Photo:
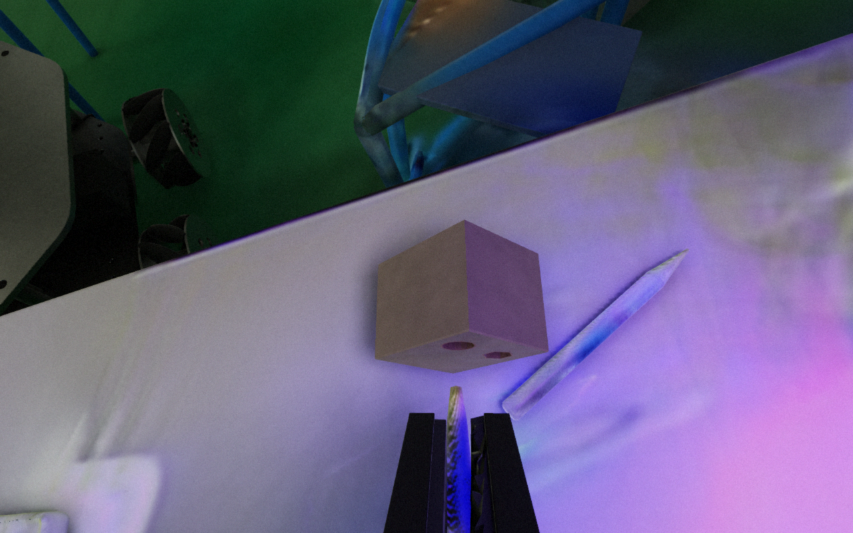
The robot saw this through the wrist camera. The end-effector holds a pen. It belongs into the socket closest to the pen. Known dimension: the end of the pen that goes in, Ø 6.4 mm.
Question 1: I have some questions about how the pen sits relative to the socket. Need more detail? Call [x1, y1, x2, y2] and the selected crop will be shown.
[360, 300, 580, 520]
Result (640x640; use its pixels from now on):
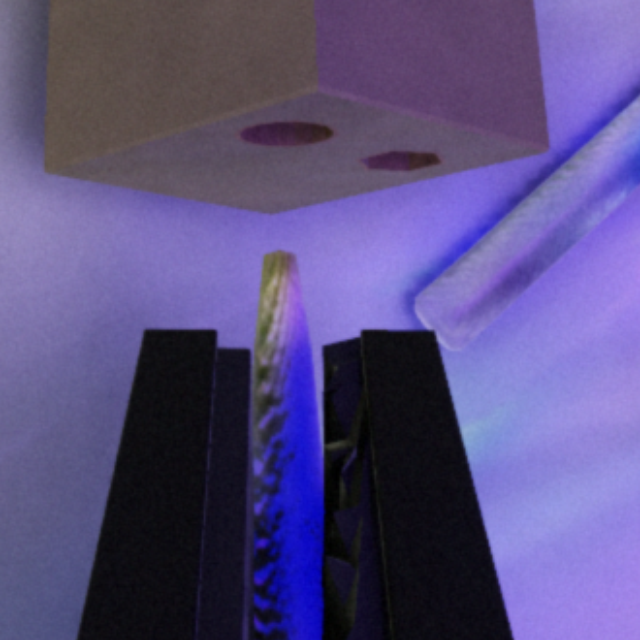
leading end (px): (279, 249)
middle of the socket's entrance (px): (286, 134)
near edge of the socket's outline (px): (286, 121)
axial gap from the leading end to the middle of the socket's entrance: 12.8 mm
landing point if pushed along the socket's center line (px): (275, 122)

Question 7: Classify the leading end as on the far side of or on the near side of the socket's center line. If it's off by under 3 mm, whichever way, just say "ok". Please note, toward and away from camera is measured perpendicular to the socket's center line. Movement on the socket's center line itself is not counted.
near side

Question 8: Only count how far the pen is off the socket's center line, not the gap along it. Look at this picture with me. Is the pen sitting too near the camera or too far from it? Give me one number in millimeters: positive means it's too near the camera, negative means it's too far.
+4.7 mm
